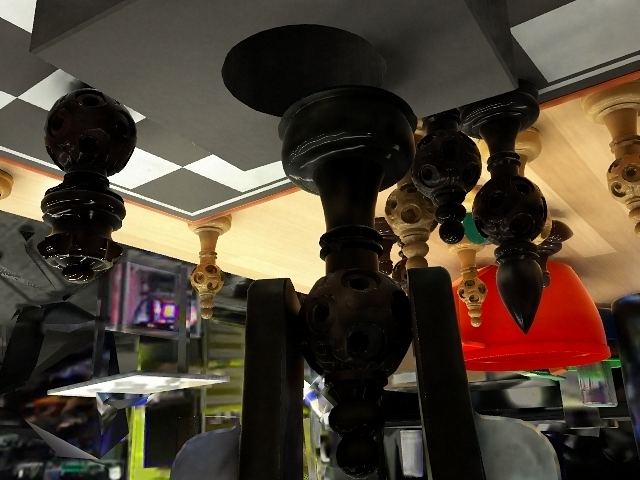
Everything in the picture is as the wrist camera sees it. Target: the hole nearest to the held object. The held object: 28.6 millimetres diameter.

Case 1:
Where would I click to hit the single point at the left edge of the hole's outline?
(222, 80)
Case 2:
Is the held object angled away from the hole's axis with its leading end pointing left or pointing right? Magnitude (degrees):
0°
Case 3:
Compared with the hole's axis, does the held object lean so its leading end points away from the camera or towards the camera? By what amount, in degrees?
away, 5°
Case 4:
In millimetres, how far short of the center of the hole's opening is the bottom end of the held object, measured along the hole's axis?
12 mm
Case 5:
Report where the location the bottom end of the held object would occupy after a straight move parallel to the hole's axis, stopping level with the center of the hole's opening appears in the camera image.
(345, 79)
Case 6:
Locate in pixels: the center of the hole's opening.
(304, 77)
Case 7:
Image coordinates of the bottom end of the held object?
(347, 127)
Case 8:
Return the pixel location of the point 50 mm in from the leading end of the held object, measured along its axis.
(358, 366)
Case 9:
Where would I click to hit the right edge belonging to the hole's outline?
(386, 74)
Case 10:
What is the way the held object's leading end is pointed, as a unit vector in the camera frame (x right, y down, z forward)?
[-0.02, -0.92, 0.40]
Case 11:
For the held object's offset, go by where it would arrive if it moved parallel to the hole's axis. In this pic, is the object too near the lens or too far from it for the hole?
Too far
